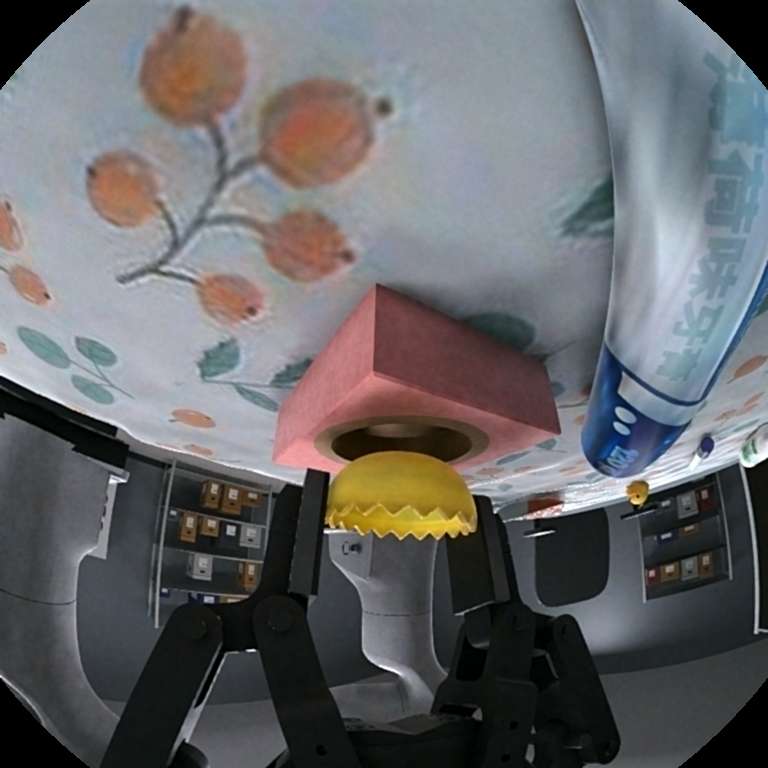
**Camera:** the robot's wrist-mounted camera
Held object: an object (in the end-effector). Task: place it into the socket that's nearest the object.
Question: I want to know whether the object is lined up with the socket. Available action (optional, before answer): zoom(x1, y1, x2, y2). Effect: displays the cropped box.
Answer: zoom(310, 370, 540, 600)
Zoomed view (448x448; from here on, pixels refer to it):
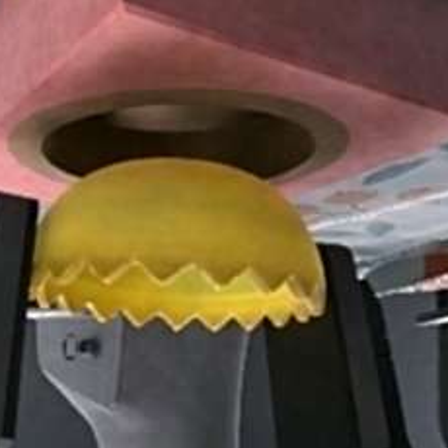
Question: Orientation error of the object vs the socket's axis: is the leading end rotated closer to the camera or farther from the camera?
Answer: Farther
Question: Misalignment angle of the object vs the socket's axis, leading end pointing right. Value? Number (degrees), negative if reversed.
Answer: 3.9
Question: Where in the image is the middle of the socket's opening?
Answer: x=178, y=156
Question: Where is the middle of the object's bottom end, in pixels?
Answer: x=179, y=183
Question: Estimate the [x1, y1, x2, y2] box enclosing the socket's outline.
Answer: [41, 105, 315, 191]
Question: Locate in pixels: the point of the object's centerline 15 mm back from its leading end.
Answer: x=173, y=271
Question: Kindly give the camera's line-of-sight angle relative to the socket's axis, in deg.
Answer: 72.2
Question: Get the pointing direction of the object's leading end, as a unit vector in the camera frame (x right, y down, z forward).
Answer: [0.08, -0.83, 0.55]
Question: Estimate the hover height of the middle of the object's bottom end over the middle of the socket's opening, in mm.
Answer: 4.8
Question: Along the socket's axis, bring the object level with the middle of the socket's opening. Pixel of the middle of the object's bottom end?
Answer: x=179, y=156
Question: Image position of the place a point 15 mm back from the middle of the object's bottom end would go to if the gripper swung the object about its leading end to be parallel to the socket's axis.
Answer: x=179, y=272
